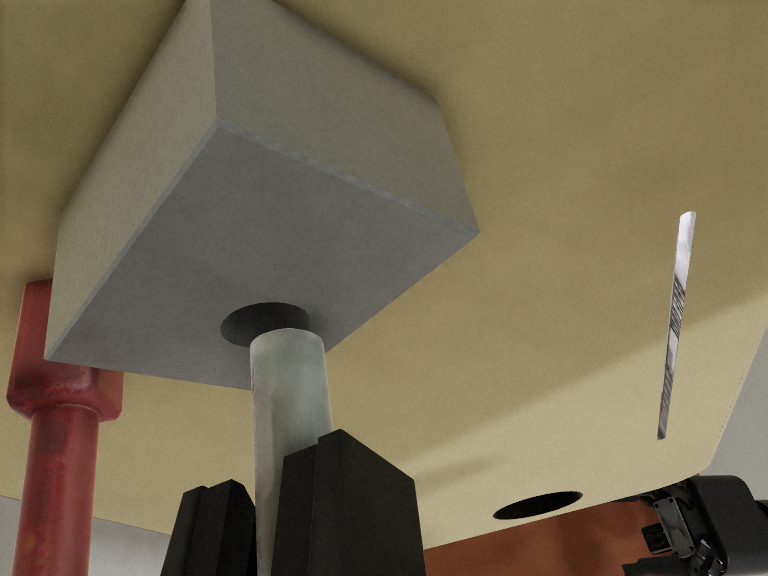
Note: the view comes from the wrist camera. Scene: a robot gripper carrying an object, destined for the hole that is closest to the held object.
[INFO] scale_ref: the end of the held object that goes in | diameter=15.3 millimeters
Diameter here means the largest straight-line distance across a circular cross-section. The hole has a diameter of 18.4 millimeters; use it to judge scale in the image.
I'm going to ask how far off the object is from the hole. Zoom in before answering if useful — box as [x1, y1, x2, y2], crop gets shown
[120, 220, 380, 480]
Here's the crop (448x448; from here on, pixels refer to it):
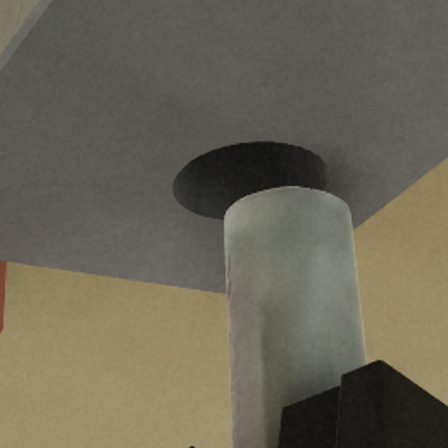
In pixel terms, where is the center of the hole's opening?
(251, 183)
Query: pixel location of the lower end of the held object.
(287, 206)
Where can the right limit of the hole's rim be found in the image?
(329, 174)
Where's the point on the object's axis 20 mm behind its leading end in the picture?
(296, 365)
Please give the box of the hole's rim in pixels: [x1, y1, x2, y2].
[172, 141, 329, 220]
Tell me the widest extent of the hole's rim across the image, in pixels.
157 px
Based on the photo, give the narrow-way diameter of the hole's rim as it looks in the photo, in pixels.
77 px
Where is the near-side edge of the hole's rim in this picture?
(246, 142)
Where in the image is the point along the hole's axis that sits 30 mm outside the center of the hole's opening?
(275, 429)
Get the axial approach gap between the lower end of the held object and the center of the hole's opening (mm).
2.6 mm
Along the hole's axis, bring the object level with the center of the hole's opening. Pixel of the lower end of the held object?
(284, 188)
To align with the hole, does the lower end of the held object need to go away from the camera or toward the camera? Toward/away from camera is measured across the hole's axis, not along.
toward
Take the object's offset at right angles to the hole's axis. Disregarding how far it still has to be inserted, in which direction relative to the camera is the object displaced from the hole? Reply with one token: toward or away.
away
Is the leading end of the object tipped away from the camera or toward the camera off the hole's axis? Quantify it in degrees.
toward, 1°
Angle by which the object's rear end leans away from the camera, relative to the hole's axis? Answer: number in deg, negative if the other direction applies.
+1
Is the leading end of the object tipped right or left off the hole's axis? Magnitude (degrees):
right, 3°
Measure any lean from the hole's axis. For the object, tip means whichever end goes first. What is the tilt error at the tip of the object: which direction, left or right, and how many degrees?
Right, 3°
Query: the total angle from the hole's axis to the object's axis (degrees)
3°
